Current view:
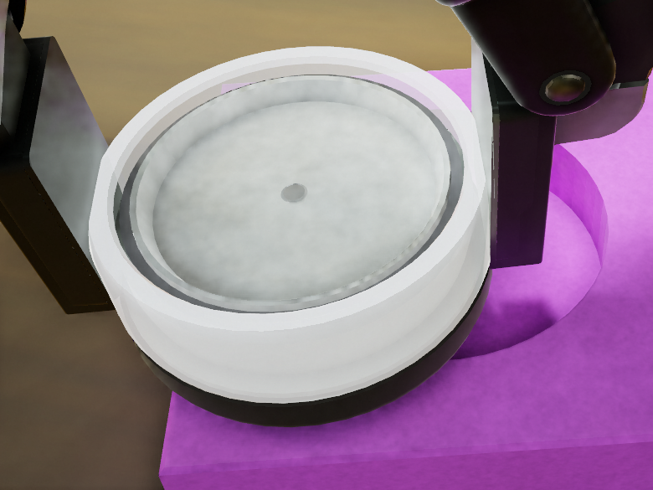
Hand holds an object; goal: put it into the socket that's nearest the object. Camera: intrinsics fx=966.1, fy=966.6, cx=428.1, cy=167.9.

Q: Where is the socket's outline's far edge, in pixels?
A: (416, 110)

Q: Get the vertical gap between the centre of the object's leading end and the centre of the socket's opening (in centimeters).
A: 0.69 cm

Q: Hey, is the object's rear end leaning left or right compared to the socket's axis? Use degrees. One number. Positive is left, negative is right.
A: 1

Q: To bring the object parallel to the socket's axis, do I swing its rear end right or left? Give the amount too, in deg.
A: Right, 1°

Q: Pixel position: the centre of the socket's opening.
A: (435, 218)

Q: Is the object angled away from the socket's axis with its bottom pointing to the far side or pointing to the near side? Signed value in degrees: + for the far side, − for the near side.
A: 1

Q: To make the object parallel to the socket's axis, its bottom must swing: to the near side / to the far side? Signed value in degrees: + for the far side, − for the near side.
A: -1

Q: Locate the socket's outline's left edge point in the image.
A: (264, 238)

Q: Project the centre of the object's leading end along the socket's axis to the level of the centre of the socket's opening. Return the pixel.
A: (316, 296)

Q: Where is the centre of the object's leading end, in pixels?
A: (311, 269)

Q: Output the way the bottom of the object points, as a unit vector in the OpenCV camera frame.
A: [0.06, 0.71, 0.70]

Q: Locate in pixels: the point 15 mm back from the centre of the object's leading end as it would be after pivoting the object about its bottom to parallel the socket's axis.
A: (299, 204)

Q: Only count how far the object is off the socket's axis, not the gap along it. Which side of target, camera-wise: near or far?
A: Near.

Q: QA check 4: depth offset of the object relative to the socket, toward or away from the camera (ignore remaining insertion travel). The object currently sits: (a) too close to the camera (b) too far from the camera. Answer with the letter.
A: a
